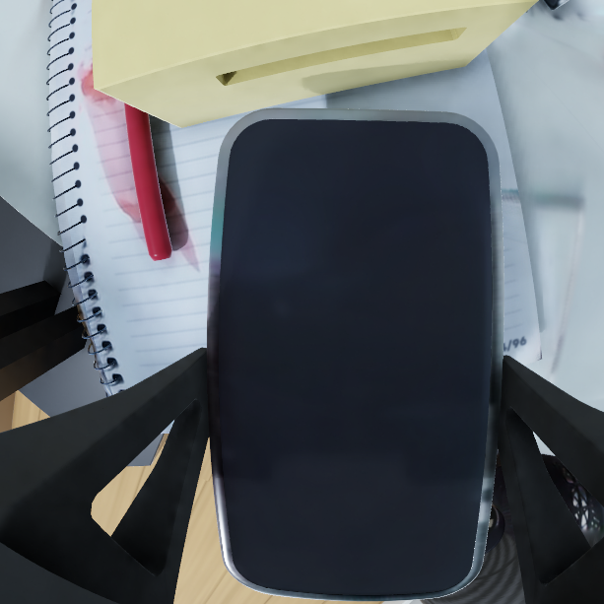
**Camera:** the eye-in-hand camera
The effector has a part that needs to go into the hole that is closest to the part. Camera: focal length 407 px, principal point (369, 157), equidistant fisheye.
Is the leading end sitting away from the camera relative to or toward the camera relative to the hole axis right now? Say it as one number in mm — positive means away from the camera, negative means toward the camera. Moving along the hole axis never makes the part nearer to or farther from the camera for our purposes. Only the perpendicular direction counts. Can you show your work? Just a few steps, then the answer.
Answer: Leading end at (359, 114), hole at (344, 53)
Gap along the axis ≈ 20.4 mm
Pushed straight in, it lands at (343, 48)
Its miss has a component of 4.9 px toward the camera
Scale that way ≈ 1.06 px/mm
Offset = 4.9 / 1.06 = 4.6 mm
=> -4.6

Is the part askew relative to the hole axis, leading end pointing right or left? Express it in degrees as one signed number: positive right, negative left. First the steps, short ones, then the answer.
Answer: Leading end at (359, 114)
50 mm back along its center line: (355, 295)
If it were straight, that would be at (399, 284)
The difference has a component of 42.9 px left
At about 3.66 px/mm, that's 42.9 / 3.66 = 11.7 mm
Its tail end leans asin(11.7 / 50) = 14° that way, so its leading end points right
=> 14

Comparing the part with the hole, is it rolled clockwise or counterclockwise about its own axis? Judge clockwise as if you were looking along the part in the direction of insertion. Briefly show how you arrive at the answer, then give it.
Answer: Across its leading end, its midline runs from (255, 113) to (463, 117)
Matched to the hole, that would run from (254, 111) to (461, 120)
So it's rolled about 3° counterclockwise
=> Counterclockwise

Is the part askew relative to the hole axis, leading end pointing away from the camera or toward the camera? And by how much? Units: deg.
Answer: Away, 13°
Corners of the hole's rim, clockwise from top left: (214, 76), (468, 26), (456, 39), (224, 86)
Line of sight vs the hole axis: 72°
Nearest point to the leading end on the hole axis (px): (359, 117)
